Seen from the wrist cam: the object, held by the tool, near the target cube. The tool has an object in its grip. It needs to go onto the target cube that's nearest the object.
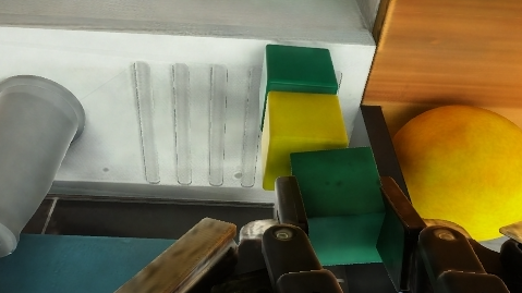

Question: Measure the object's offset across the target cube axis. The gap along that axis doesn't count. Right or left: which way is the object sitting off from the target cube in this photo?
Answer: right

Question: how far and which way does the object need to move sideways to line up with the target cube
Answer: 10 mm left

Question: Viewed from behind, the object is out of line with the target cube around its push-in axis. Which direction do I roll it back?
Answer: Clockwise

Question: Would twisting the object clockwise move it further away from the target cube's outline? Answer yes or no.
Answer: No

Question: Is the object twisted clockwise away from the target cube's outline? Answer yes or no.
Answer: No

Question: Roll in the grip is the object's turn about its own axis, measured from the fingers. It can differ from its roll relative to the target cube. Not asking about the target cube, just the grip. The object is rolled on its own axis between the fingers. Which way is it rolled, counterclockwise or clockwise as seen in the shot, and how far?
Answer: Counterclockwise, 6.7°

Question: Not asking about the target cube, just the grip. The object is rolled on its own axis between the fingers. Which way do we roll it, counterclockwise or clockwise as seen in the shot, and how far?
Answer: Clockwise, 6.7°

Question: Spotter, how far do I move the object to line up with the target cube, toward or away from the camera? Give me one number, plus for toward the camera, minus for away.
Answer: +4 mm

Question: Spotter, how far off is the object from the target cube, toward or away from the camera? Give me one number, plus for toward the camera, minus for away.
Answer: -4 mm

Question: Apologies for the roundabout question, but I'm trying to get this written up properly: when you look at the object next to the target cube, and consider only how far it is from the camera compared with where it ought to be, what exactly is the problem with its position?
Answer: It's too far from the camera
